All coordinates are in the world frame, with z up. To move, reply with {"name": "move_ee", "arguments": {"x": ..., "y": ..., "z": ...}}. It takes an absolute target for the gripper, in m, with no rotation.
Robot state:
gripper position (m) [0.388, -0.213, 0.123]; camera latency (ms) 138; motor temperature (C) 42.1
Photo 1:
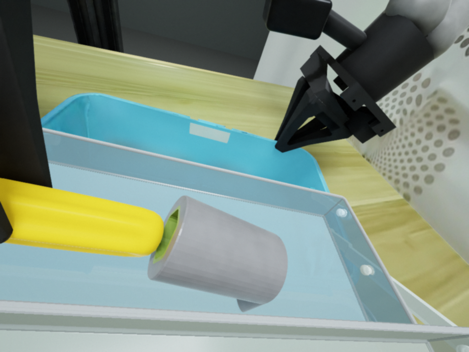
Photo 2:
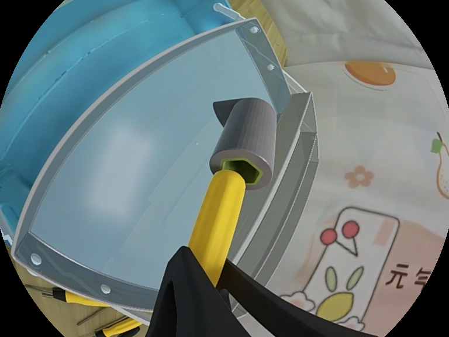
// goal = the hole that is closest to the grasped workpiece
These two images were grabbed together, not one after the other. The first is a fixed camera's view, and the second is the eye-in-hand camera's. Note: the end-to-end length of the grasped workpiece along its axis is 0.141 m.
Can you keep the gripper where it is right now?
{"name": "move_ee", "arguments": {"x": 0.388, "y": -0.213, "z": 0.123}}
